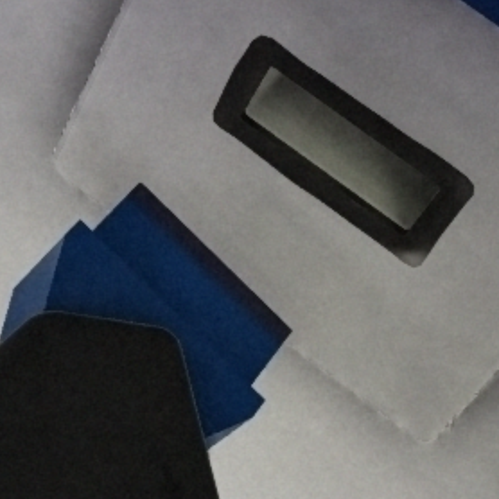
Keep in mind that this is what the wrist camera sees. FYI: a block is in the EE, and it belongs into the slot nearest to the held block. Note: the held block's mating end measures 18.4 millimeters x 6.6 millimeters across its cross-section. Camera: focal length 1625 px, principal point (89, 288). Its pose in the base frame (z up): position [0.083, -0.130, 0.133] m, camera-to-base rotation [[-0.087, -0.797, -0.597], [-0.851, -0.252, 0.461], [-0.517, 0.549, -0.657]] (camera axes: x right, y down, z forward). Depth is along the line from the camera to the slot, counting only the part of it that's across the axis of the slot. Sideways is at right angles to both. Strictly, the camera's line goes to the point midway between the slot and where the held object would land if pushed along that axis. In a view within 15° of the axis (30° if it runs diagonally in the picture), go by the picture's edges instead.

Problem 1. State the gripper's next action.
Roll the block 12° counterclockwise, as seen from its tail end. Shift the block 2.4 mm right and 4.4 mm closer to the camera. Then slide it straight in.

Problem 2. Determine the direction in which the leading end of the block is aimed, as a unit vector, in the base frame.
[-0.01, 0.01, -1.00]

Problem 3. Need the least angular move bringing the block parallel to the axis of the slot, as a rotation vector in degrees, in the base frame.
[-1, 0, 0]

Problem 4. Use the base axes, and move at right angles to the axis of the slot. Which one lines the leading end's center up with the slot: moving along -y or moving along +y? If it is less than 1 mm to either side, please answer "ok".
-y

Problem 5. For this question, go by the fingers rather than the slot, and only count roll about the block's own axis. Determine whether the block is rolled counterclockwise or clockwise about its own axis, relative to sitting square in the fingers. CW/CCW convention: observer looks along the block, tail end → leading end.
Clockwise

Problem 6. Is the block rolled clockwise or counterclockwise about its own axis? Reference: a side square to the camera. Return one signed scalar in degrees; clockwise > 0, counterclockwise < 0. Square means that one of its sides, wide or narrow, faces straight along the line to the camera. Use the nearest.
5
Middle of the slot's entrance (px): (337, 151)
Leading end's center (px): (196, 273)
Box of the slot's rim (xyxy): [237, 63, 442, 237]
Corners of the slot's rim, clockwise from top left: (269, 63), (442, 187), (404, 237), (237, 117)
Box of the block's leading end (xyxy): [103, 180, 293, 363]
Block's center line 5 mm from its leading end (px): (169, 305)
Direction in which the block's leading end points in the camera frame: [0.51, -0.55, 0.67]
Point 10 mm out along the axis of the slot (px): (290, 206)
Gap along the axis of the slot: 19.6 mm
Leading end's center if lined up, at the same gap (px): (241, 264)
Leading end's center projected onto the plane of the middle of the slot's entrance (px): (294, 162)
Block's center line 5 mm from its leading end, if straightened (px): (169, 305)
